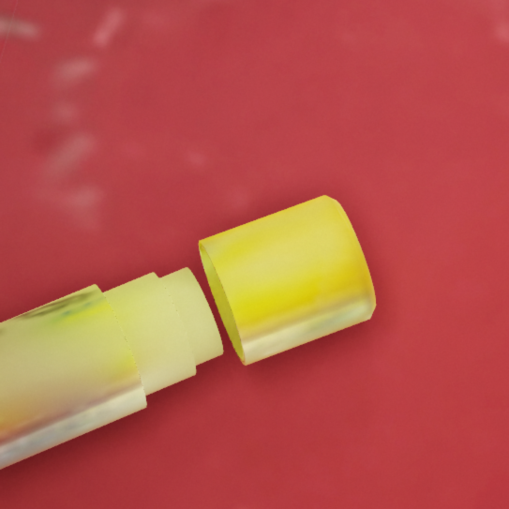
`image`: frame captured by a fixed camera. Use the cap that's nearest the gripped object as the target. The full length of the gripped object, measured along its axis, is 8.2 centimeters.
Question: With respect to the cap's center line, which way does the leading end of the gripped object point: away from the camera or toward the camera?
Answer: Away
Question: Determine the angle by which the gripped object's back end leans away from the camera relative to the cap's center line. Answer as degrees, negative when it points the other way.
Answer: -2.4
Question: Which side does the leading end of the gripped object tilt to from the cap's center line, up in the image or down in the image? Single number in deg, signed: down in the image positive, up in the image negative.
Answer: -2.4
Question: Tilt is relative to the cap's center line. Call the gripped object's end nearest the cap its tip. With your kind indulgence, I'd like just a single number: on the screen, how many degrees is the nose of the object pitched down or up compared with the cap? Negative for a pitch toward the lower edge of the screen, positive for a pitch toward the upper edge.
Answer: +2.4°
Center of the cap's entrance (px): [222, 303]
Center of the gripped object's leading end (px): [204, 310]
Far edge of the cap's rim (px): [216, 305]
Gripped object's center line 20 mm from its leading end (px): [102, 353]
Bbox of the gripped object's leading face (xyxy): [185, 267, 223, 354]
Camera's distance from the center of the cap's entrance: 51.9 cm
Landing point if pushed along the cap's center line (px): [221, 304]
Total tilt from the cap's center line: 3.3°
